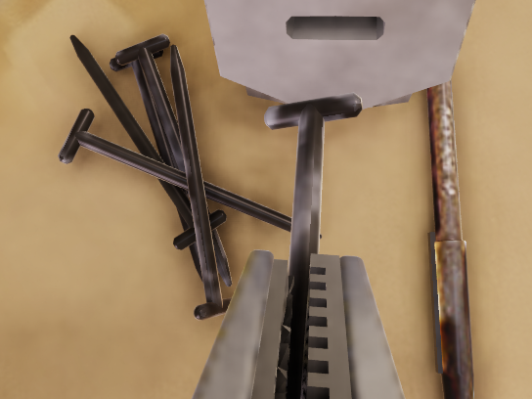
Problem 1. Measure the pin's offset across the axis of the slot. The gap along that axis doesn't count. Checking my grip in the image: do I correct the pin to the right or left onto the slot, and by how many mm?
Right, 4 mm
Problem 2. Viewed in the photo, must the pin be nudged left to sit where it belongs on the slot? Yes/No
No
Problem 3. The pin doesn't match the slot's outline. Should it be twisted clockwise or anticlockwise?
clockwise
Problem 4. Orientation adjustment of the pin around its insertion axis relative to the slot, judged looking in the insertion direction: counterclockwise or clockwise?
clockwise
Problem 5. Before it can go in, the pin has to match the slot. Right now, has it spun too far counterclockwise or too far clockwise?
counterclockwise
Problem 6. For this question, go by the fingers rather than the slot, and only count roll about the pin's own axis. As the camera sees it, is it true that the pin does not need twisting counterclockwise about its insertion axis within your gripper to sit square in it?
Yes
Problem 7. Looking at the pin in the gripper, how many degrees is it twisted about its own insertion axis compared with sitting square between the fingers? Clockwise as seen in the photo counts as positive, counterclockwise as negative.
-19°
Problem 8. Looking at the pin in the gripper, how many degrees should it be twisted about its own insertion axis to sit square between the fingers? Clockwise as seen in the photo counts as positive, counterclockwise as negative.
19°
